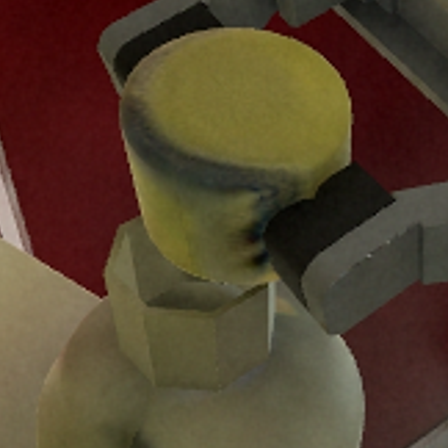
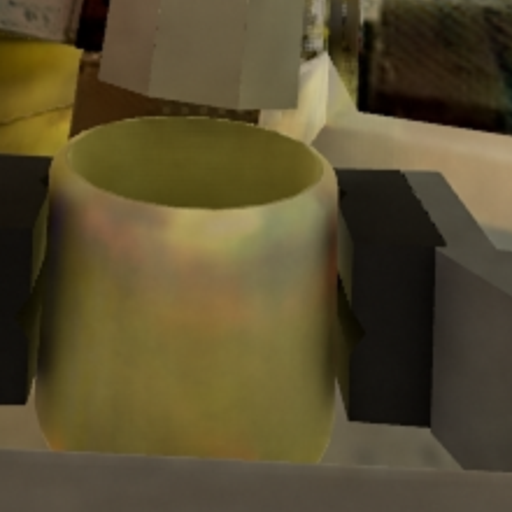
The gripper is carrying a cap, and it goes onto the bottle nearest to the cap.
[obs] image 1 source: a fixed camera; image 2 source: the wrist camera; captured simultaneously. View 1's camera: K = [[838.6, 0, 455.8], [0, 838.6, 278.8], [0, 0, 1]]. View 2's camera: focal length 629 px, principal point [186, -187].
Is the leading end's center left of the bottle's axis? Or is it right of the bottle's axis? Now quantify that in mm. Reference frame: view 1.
9.3 mm right
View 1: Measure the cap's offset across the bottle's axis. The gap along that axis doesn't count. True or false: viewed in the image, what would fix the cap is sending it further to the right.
False
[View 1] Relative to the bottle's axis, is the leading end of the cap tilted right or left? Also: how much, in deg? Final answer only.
2 degrees right
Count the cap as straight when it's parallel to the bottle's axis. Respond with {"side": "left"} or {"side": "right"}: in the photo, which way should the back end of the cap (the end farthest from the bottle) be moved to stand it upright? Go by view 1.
{"side": "right"}
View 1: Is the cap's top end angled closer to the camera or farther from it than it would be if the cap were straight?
It's angled closer to the camera.
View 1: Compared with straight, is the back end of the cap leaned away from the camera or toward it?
Toward the camera
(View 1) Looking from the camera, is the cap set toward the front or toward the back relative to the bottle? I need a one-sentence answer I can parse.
It is set toward the back.
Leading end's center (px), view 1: [247, 205]
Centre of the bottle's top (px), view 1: [193, 255]
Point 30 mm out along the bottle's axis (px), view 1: [179, 114]
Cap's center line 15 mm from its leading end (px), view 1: [242, 146]
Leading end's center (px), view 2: [193, 154]
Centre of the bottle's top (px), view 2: [198, 88]
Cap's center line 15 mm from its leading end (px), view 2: [188, 293]
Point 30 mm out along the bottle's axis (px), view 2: [169, 342]
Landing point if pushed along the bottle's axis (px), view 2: [199, 101]
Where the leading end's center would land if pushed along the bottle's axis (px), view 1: [248, 229]
